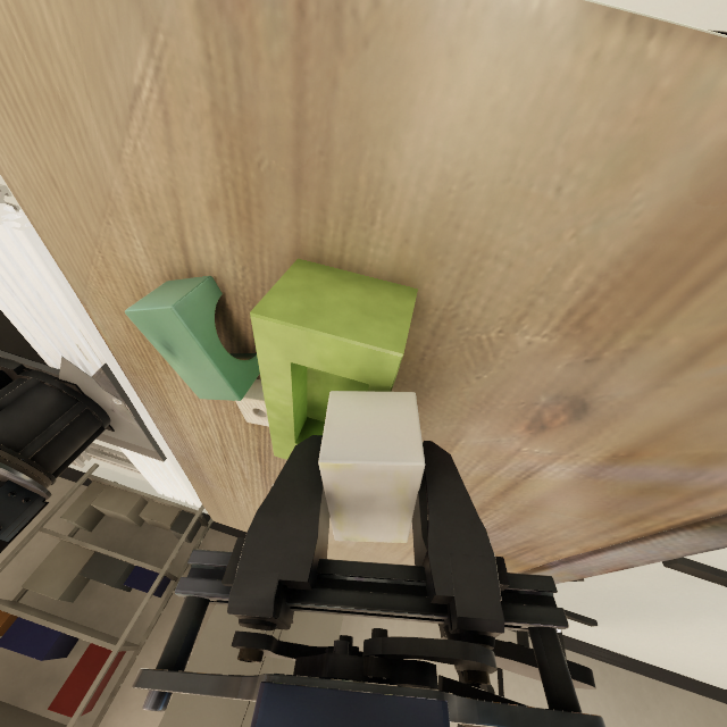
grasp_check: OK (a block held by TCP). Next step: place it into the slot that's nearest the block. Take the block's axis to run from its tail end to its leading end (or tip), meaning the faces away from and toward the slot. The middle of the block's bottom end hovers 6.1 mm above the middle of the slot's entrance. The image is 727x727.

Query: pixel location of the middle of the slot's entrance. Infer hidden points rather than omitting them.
[325, 418]
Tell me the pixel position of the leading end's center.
[372, 440]
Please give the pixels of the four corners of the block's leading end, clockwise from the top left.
[329, 389], [415, 390], [402, 478], [340, 476]
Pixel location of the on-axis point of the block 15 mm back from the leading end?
[371, 474]
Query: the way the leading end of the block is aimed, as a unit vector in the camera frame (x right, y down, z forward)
[0.03, -0.66, 0.75]
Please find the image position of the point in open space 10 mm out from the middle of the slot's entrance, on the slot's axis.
[318, 438]
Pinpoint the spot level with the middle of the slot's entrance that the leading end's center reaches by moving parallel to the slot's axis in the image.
[375, 428]
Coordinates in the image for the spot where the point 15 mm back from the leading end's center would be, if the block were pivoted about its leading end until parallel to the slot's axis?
[363, 474]
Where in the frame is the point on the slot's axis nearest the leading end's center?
[321, 430]
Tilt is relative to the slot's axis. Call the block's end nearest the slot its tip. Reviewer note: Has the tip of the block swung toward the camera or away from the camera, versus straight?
The tip has swung 6° away from the camera.
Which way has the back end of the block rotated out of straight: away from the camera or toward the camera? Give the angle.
Toward the camera, 6°
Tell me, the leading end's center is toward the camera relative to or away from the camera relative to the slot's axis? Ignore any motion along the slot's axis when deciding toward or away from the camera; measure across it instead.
Toward
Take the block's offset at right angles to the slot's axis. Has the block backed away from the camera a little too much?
No
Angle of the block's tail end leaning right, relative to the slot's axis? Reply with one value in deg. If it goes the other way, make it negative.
11
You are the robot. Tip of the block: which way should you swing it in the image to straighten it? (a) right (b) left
a
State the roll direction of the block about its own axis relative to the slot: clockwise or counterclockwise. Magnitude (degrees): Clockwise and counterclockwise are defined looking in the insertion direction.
9° counterclockwise
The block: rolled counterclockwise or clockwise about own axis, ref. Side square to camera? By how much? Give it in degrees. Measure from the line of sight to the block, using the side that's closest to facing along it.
0°
